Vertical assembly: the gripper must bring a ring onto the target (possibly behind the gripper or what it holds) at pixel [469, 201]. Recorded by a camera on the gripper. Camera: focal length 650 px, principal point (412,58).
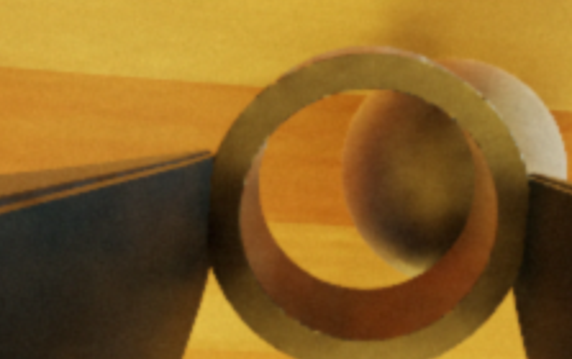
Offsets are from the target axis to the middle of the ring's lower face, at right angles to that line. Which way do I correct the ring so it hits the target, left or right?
right

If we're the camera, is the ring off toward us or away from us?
toward us
